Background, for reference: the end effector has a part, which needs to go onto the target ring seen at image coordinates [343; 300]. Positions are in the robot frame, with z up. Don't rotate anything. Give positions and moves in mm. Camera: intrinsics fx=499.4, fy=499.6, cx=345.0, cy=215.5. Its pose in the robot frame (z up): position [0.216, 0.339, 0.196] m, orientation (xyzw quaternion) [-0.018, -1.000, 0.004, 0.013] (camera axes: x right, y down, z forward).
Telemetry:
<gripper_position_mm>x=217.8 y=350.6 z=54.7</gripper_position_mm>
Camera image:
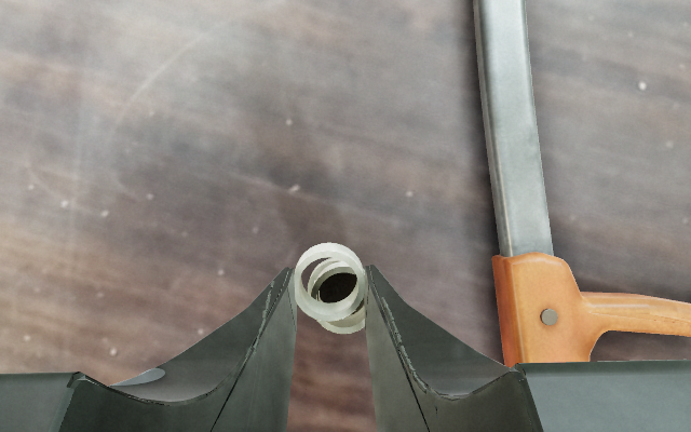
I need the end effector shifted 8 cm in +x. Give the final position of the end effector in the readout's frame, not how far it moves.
x=297.8 y=350.6 z=54.7
